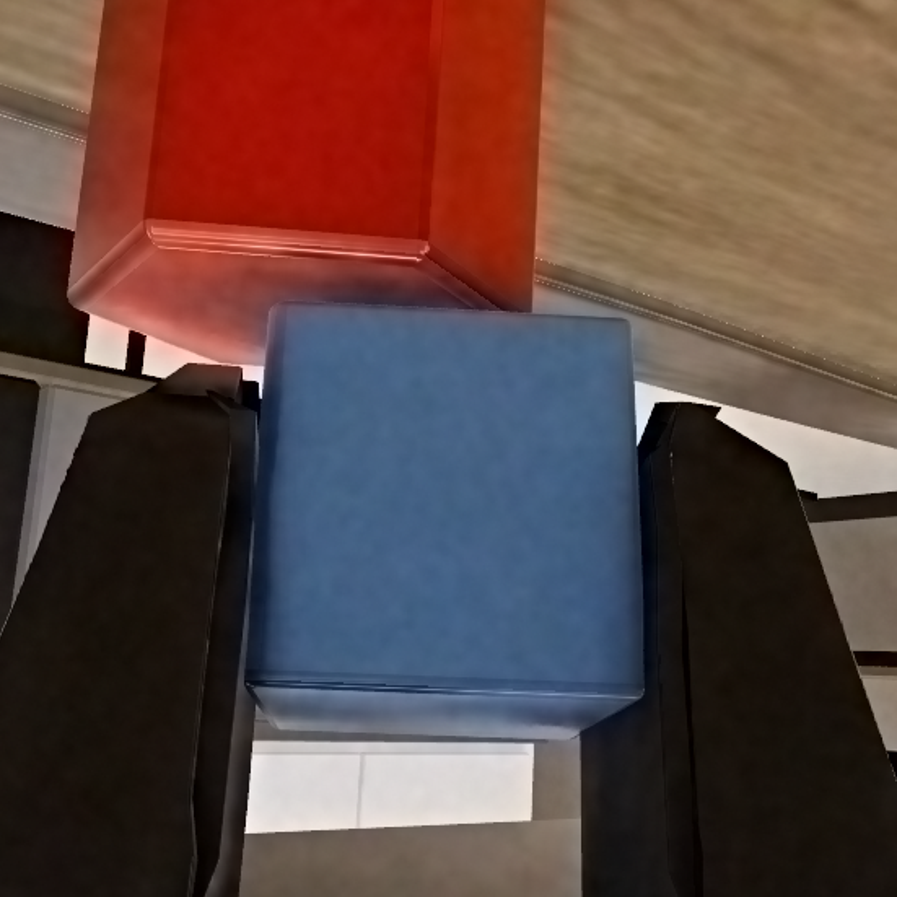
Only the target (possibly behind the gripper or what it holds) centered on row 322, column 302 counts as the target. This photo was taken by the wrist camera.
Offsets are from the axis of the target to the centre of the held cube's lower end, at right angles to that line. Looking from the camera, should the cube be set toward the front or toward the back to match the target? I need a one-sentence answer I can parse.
It should be set toward the back.
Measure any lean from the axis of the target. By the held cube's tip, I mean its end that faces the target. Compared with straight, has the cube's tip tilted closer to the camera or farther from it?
Farther from the camera.
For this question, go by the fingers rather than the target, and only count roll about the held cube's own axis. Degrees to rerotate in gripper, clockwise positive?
+3°
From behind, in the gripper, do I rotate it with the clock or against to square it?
with
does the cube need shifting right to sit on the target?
no
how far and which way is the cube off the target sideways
12.6 mm right
